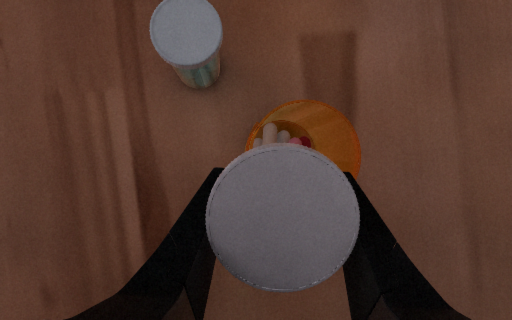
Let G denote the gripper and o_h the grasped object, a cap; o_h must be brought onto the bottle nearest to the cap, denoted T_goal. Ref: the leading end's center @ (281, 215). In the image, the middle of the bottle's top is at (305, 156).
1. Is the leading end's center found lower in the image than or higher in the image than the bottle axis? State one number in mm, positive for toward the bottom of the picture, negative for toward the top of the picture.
18.2

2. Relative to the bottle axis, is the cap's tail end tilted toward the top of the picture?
no

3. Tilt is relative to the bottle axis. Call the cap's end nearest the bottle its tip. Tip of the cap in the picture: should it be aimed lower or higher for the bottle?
lower

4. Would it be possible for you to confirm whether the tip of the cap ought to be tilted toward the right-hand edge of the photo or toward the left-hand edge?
It ought to be tilted toward the left-hand edge.

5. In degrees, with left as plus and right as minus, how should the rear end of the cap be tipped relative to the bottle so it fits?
-6°

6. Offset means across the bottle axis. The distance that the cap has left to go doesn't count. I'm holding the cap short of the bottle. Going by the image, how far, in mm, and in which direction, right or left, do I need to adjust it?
11.7 mm, right

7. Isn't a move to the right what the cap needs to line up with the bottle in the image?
Yes

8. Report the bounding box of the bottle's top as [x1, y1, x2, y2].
[249, 99, 361, 212]

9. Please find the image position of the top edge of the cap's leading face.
(282, 142)

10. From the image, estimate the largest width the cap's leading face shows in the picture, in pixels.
148

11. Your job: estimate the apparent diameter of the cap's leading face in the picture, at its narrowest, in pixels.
140

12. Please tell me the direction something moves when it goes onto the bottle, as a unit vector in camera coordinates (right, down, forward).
[-0.08, -0.02, 1.00]

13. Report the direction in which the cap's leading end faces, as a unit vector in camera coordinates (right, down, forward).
[0.03, -0.19, 0.98]

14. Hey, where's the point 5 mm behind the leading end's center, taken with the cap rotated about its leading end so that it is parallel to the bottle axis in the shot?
(283, 218)

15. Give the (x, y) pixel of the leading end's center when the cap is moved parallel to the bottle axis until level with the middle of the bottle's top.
(273, 206)

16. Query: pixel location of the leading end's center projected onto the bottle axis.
(318, 156)
